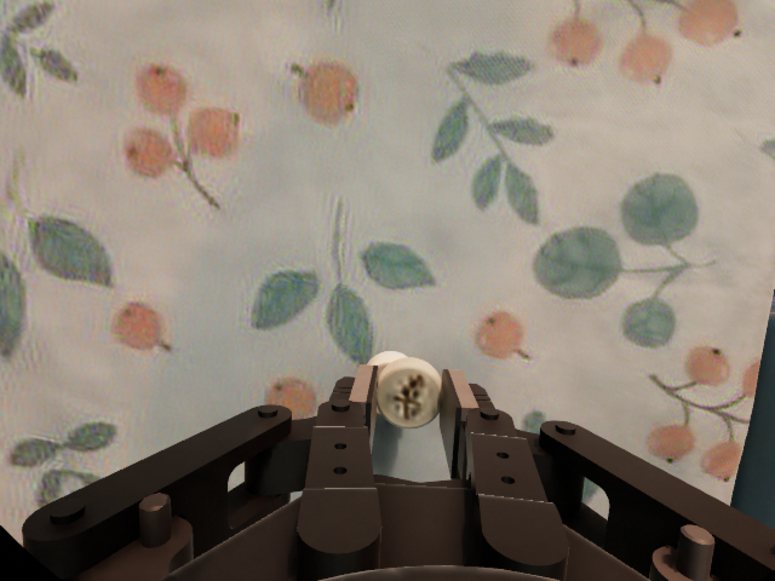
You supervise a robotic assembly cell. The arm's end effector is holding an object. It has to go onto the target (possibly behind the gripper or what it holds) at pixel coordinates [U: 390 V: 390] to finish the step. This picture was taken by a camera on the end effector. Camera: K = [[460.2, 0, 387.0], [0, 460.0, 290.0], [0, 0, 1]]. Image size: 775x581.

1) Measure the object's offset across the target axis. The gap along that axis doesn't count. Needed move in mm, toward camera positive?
-6.9 mm
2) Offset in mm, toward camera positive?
6.9 mm
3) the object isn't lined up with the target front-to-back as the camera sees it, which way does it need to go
back, away from the camera
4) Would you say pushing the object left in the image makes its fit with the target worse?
No
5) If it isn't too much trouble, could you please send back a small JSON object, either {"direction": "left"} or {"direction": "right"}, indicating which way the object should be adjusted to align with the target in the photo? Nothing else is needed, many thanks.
{"direction": "left"}
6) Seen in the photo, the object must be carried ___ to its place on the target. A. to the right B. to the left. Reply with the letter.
B
